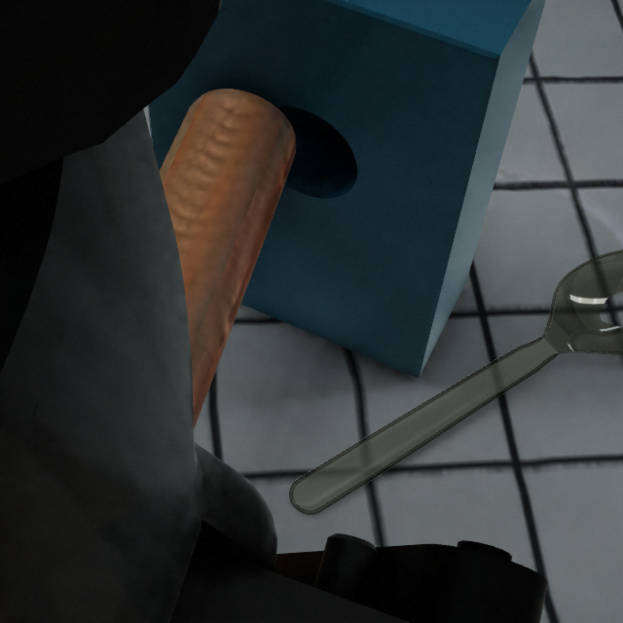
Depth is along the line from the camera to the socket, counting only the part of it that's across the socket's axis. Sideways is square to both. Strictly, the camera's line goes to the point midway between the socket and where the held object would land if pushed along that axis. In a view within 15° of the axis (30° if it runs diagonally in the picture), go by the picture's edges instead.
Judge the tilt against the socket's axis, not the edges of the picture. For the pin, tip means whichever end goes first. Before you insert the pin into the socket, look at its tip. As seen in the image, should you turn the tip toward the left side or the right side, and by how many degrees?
The right side, 10 degrees
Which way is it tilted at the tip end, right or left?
left
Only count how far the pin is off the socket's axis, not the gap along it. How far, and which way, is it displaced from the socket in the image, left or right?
14.1 mm left
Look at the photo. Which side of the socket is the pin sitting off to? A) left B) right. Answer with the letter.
A
